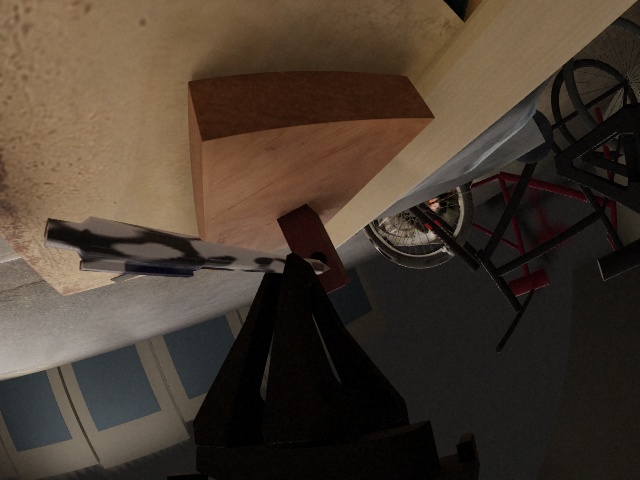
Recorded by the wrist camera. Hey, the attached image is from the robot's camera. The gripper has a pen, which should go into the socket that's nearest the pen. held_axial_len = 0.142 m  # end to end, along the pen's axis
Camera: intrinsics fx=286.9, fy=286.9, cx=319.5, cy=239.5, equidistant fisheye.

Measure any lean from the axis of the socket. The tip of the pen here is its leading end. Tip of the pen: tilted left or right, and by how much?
Right by 15°
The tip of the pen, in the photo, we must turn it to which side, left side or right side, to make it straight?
left
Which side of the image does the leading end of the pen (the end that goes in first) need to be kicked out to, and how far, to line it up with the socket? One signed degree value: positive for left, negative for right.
15°
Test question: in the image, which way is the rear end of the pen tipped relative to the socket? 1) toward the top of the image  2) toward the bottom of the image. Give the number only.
1
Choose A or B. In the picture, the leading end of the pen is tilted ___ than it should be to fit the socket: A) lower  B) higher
A
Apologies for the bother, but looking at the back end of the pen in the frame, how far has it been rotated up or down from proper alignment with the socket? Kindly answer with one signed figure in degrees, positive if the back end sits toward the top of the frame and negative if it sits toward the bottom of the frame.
+2°
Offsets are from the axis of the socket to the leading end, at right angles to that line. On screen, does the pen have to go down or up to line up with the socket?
Up
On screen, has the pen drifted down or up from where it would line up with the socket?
Down
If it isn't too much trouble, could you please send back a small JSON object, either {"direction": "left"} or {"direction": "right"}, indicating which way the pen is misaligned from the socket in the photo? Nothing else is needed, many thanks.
{"direction": "right"}
